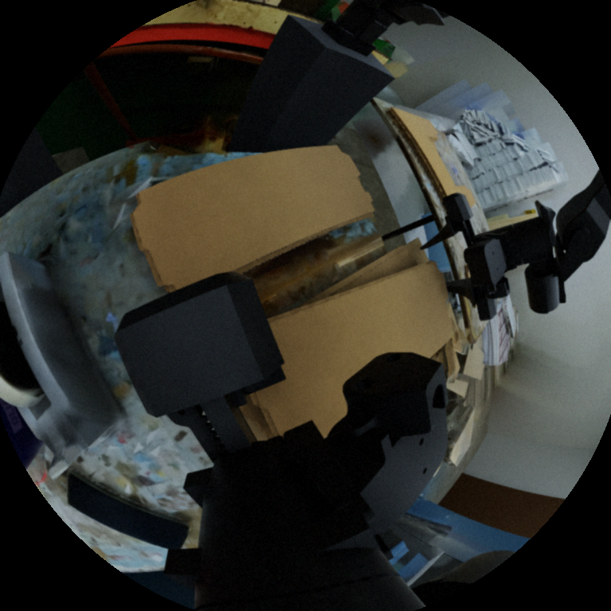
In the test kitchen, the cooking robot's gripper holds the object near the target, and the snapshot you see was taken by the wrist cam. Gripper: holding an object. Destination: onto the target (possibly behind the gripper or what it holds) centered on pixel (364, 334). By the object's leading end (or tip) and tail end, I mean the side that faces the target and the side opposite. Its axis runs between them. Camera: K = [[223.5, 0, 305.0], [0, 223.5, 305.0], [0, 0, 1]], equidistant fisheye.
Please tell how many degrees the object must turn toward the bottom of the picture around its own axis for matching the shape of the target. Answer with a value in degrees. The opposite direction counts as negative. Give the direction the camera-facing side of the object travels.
10

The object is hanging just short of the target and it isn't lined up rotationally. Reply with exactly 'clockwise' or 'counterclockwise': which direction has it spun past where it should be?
clockwise

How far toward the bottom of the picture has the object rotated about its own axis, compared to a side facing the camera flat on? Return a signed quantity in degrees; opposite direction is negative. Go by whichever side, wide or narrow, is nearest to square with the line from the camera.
23

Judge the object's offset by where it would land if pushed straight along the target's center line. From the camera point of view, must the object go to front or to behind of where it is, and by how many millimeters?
To front, 10 mm

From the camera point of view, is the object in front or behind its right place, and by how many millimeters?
Behind, 10 mm
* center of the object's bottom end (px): (383, 335)
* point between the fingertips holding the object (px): (255, 409)
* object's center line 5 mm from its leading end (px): (387, 335)
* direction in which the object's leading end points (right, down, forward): [-0.43, 0.08, 0.90]
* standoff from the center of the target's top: 21 mm
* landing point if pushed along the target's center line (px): (370, 334)
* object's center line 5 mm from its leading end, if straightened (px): (387, 335)
